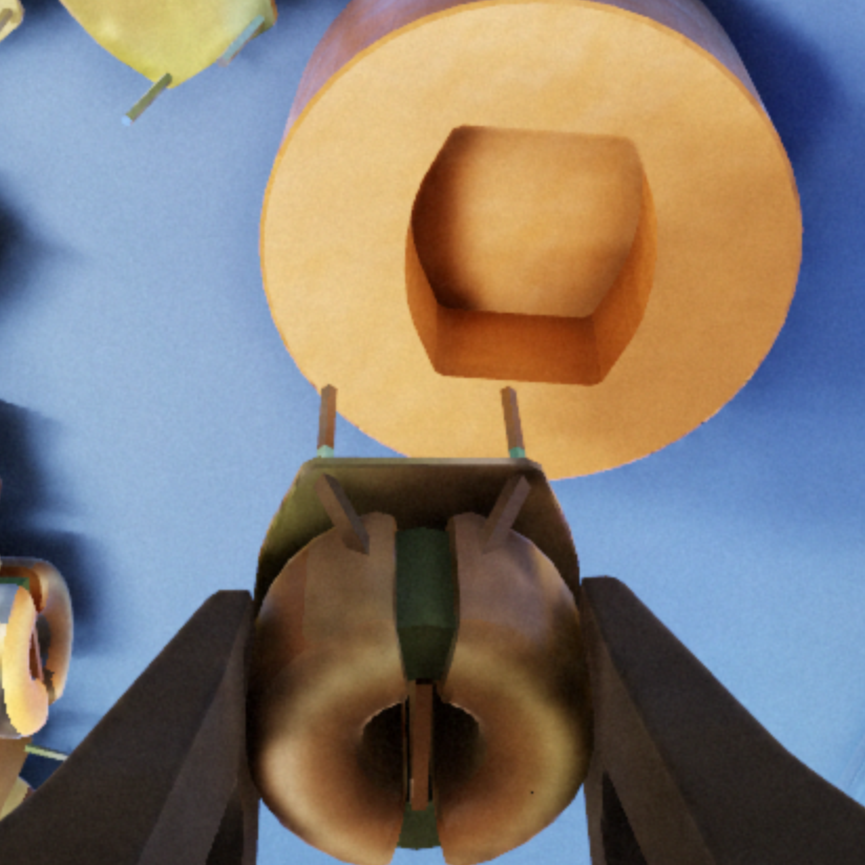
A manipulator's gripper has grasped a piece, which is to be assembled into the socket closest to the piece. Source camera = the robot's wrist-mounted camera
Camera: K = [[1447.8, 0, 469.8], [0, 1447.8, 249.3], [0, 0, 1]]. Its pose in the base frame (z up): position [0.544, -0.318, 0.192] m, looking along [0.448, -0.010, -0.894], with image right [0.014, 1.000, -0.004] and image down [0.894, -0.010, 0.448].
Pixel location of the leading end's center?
(414, 521)
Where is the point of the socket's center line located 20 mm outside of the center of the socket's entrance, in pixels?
(536, 344)
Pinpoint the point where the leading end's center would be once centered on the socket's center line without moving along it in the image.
(548, 505)
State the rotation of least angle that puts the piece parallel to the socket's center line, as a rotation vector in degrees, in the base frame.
[3, 0, 0]
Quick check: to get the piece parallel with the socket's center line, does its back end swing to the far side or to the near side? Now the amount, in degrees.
0 degrees
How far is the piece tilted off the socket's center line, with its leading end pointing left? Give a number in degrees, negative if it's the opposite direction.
3
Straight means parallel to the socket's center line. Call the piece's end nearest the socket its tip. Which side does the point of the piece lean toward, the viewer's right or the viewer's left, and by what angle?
The viewer's left, 3°
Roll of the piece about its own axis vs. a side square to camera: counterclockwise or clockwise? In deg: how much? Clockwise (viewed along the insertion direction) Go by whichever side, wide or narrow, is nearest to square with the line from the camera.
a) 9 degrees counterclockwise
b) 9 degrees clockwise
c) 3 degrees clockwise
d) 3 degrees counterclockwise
c
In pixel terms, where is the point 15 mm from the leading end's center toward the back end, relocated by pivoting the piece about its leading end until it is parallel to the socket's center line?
(407, 633)
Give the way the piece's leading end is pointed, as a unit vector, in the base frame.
[0.00, -0.06, -1.00]
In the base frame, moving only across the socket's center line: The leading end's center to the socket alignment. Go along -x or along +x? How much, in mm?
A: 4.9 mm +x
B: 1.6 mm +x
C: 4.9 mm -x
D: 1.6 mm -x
D
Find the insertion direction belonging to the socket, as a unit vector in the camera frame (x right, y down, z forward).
[0.00, -0.45, 0.89]
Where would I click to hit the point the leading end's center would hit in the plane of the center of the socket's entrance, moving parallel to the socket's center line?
(429, 274)
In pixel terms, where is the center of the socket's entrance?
(530, 261)
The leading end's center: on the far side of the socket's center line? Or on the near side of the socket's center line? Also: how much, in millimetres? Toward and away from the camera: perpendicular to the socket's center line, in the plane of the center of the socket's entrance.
1.7 mm to the far side
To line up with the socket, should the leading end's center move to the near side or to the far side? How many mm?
1.7 mm to the near side
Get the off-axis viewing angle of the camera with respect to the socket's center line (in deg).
27
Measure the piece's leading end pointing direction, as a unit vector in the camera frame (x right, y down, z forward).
[-0.05, -0.44, 0.90]
